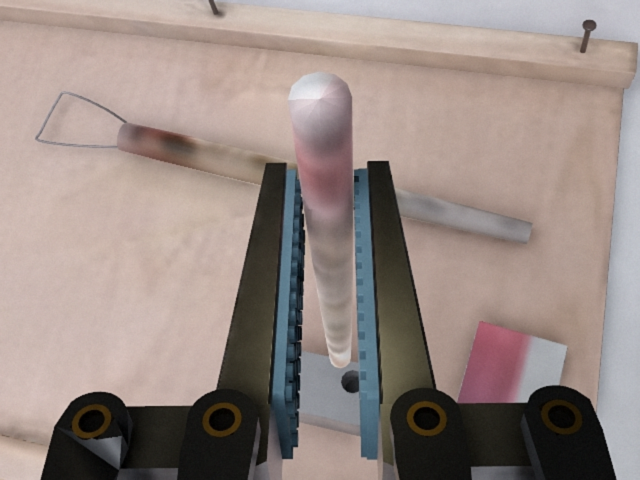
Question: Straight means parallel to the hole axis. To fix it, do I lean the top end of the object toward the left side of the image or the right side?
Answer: Left side

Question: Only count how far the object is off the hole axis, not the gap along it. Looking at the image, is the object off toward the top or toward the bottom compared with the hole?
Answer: It's off toward the top of the image.

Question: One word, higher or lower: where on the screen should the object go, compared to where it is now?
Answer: lower

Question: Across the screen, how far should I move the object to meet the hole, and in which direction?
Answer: 2.4 mm to the right
